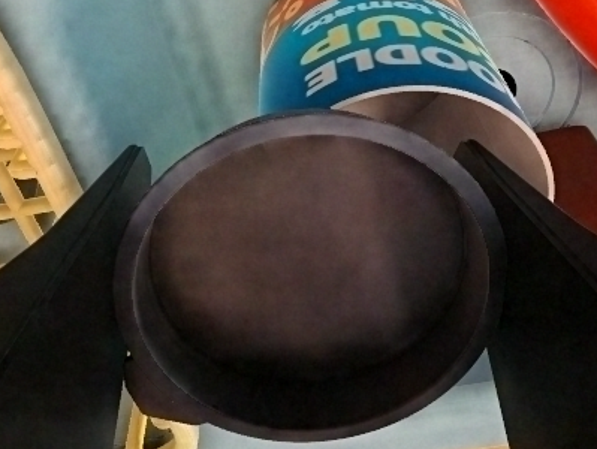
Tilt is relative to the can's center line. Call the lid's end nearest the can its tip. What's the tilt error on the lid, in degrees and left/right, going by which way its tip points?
2.7° left

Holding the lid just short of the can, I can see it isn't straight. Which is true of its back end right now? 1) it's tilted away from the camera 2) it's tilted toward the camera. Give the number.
2

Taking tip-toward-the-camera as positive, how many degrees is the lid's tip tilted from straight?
-8.6 degrees

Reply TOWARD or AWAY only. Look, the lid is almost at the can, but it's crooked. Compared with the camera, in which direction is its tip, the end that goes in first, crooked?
AWAY

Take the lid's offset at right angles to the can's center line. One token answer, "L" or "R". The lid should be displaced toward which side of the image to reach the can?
R

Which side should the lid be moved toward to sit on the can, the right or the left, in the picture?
right

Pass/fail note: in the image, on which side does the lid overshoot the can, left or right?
Left

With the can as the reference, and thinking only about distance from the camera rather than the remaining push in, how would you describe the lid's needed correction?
Further from the camera
